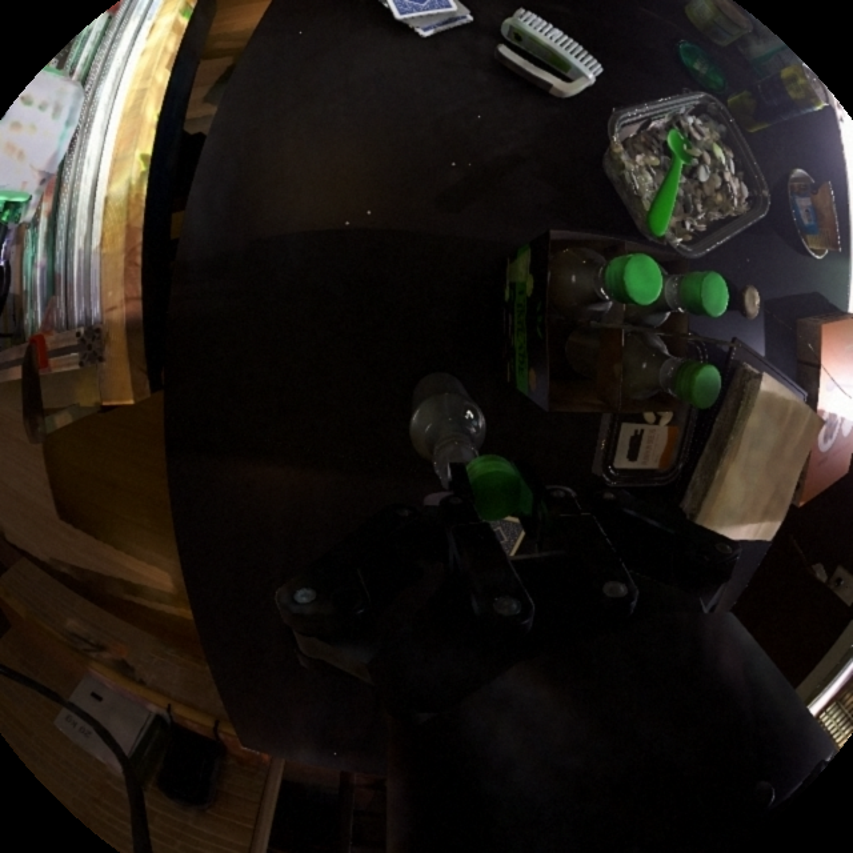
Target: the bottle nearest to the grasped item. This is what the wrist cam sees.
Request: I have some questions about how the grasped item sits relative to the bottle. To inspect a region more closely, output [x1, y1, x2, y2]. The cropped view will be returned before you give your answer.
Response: [410, 420, 550, 560]
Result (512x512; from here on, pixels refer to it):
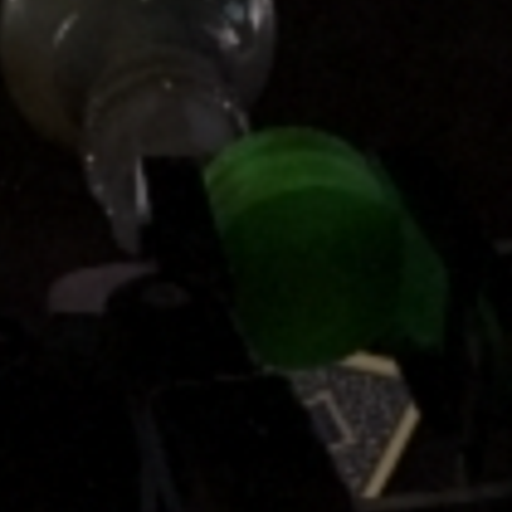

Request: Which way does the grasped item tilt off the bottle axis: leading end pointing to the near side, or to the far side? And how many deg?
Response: 0°

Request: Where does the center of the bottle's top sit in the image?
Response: [180, 203]

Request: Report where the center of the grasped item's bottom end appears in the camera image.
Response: [283, 216]

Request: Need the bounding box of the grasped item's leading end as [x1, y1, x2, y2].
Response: [185, 126, 378, 301]

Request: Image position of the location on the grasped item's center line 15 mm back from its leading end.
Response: [305, 273]

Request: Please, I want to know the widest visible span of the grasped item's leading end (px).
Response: 197 px

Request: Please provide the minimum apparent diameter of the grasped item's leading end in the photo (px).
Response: 171 px

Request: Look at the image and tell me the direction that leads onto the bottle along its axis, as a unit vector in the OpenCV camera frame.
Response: [-0.03, -0.31, 0.95]

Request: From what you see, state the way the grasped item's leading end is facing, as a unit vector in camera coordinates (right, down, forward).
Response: [-0.02, -0.31, 0.95]

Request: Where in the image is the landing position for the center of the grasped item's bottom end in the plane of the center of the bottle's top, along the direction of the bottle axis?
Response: [272, 191]

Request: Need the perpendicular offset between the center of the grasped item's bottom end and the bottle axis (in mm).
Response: 12 mm

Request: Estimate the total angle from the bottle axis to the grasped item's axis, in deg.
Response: 0°
